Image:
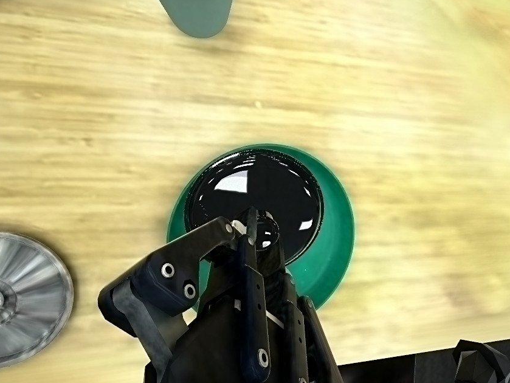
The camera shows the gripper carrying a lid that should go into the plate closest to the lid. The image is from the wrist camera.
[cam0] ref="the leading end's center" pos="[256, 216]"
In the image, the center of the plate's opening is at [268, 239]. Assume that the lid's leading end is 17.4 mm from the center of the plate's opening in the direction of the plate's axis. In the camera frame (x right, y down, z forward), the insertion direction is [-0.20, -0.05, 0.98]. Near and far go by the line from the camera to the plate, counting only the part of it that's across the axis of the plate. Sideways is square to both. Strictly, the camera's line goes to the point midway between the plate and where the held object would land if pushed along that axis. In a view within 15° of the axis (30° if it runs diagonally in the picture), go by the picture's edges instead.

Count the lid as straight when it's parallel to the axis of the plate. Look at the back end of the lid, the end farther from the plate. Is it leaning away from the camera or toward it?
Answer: Away
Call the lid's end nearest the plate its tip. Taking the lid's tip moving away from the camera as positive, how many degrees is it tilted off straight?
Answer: -11°
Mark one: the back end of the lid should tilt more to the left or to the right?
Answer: right
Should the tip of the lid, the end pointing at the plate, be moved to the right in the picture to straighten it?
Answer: No
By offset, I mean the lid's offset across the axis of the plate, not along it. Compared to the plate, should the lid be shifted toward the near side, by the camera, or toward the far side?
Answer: Toward the far side, 31.1 mm.
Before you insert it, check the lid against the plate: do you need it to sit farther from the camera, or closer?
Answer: Farther
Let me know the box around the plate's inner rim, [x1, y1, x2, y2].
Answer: [169, 146, 352, 330]
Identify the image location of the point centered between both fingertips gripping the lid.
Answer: [256, 227]
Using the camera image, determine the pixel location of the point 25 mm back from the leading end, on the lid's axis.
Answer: [259, 232]
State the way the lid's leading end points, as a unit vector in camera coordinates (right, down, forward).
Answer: [-0.14, -0.29, 0.95]
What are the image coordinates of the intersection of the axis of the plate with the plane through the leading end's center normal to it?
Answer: [272, 246]
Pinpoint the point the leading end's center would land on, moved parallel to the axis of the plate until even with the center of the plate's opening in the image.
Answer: [254, 211]
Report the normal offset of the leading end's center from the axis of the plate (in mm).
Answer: 31.1 mm
